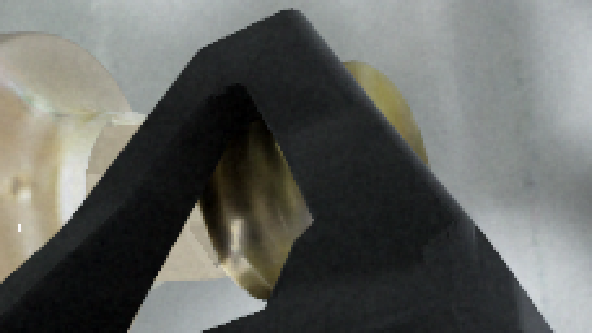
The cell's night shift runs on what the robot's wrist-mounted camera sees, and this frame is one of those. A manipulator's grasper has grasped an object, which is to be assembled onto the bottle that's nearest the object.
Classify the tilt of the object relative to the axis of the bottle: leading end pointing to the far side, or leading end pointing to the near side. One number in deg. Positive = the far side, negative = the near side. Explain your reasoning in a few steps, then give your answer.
Leading end at (254, 193)
10 mm back along its center line: (326, 177)
If it were straight, that would be at (328, 188)
The difference has a component of 0.5 px to the near side
At about 3.84 px/mm, that's 0.5 / 3.84 = 0.1 mm
Its rear end leans asin(0.1 / 10) = 1° that way, so its leading end points to the far side
So: 1

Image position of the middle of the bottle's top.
(223, 195)

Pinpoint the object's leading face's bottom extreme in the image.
(274, 301)

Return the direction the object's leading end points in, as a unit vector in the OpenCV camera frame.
[-0.80, 0.22, 0.55]

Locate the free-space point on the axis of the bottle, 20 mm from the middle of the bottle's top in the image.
(373, 183)

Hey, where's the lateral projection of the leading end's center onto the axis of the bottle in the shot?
(251, 192)

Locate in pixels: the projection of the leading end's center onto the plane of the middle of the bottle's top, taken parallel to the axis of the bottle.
(226, 195)
